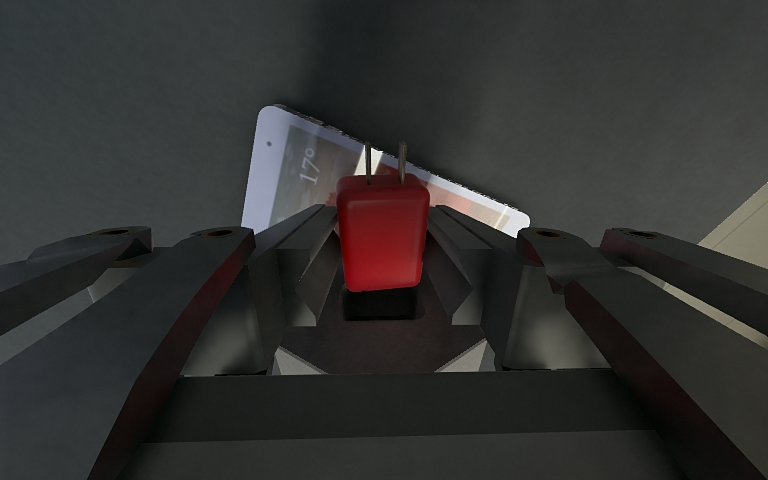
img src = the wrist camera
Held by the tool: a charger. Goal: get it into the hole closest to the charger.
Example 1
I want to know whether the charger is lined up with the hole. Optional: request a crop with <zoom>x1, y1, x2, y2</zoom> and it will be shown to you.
<zoom>210, 80, 490, 360</zoom>
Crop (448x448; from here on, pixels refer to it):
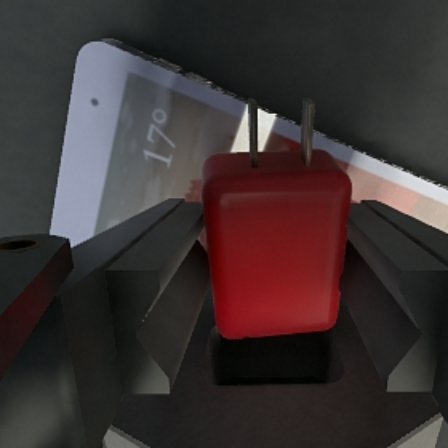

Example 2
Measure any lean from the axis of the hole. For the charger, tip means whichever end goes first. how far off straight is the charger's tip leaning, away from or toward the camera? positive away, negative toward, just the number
+7°

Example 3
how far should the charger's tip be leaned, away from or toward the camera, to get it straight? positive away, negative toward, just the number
-7°

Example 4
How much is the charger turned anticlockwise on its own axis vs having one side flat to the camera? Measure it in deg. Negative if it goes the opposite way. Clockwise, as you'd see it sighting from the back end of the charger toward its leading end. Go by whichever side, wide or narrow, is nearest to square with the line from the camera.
7

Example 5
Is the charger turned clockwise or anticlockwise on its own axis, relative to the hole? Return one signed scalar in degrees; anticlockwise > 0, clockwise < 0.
6

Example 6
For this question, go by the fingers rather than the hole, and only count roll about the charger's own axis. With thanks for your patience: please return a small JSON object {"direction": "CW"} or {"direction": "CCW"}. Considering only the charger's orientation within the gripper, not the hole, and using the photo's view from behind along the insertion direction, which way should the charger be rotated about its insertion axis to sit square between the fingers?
{"direction": "CW"}

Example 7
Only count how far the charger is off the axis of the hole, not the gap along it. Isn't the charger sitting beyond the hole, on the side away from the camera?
Yes

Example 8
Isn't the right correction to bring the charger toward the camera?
Yes
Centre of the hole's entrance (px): (272, 350)
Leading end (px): (273, 314)
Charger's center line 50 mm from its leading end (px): (272, 159)
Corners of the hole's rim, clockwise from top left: (211, 323), (331, 321), (347, 383), (198, 386)
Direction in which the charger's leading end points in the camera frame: [0.00, 0.83, 0.56]
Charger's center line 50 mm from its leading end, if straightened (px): (273, 152)
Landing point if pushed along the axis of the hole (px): (273, 323)
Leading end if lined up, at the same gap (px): (272, 339)
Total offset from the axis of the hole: 12.3 mm
